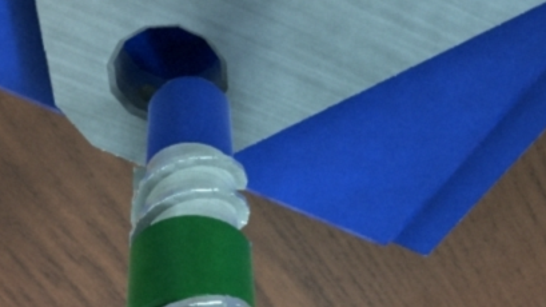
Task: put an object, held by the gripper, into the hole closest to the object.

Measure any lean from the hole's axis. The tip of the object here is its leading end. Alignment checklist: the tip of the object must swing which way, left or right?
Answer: right

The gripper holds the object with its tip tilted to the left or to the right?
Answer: The tip is tilted to the left.

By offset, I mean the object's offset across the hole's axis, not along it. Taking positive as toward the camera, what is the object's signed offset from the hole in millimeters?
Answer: -3.1 mm

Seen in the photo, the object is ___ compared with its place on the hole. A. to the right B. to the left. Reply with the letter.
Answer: A

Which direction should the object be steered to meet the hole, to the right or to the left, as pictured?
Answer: It should be steered to the left.

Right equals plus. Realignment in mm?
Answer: -4.7 mm

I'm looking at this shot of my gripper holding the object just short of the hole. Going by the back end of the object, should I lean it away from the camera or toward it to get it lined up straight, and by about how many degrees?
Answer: Toward the camera, 4.9°
